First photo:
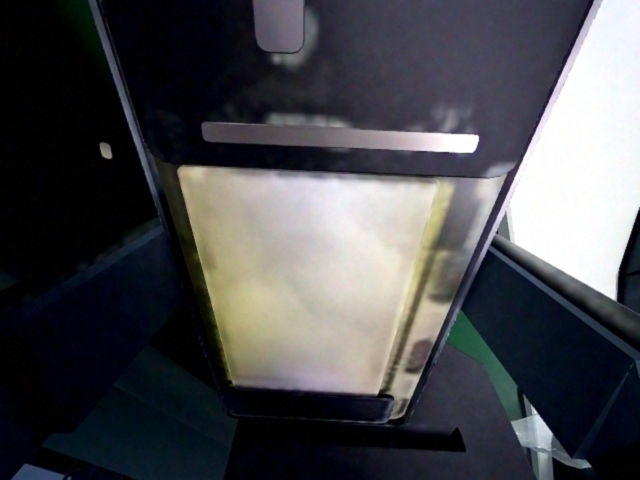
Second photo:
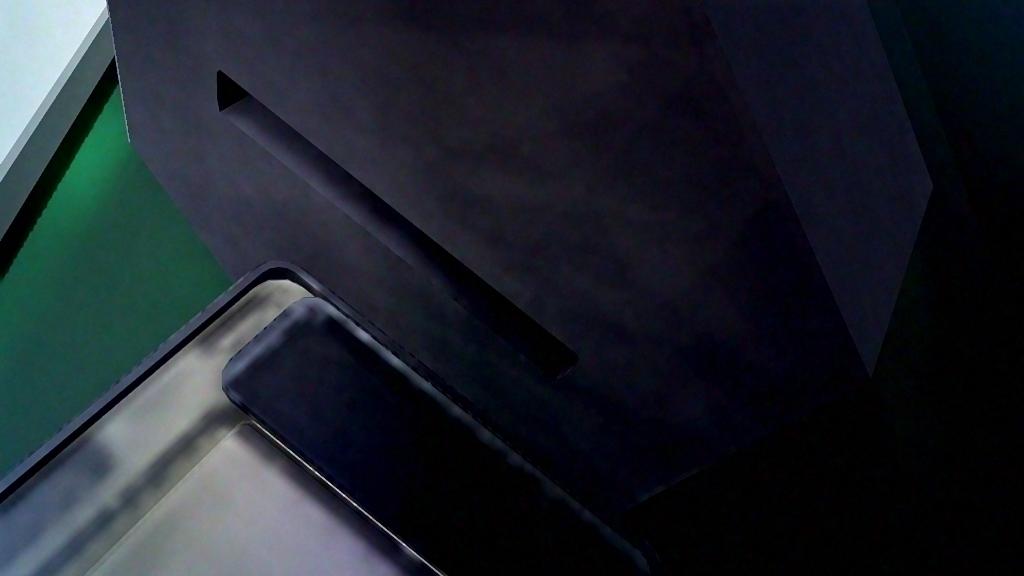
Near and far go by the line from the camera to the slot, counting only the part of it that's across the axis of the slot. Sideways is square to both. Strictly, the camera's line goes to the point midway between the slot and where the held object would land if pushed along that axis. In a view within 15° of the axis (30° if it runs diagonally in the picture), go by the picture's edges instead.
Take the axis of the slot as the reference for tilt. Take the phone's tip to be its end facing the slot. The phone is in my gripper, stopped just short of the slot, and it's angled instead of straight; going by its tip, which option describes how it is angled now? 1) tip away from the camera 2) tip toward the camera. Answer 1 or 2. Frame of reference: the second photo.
2
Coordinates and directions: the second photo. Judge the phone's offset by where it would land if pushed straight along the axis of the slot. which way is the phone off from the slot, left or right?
right
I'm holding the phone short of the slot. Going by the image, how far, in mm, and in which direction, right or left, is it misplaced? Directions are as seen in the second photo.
29.8 mm, right
